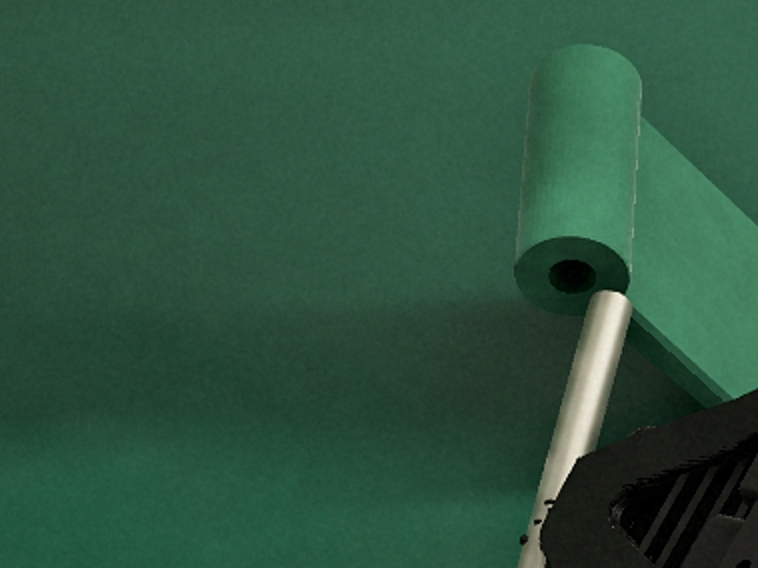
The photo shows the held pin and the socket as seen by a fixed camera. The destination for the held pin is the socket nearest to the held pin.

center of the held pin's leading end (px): [612, 301]
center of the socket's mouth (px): [572, 276]
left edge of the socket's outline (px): [547, 274]
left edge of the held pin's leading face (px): [590, 297]
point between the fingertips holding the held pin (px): [572, 515]
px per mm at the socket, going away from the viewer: 5.0
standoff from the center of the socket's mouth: 6.3 mm
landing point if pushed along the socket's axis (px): [614, 269]
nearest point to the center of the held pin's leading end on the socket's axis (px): [570, 308]
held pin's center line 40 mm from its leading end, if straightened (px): [598, 514]

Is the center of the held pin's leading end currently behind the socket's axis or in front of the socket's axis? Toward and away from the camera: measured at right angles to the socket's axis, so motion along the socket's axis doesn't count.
in front

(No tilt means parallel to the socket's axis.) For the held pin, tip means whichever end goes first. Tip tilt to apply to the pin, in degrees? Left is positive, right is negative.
+9°

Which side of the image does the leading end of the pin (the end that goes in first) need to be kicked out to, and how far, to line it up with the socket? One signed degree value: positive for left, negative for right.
9°

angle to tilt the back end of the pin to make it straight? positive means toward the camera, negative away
+7°

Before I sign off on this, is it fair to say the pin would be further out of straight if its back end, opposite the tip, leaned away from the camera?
Yes

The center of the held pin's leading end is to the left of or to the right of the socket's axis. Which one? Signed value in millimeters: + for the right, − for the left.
5.8

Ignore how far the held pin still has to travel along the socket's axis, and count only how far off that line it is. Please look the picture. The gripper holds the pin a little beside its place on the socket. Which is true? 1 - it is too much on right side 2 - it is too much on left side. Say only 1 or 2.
1
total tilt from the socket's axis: 11 degrees
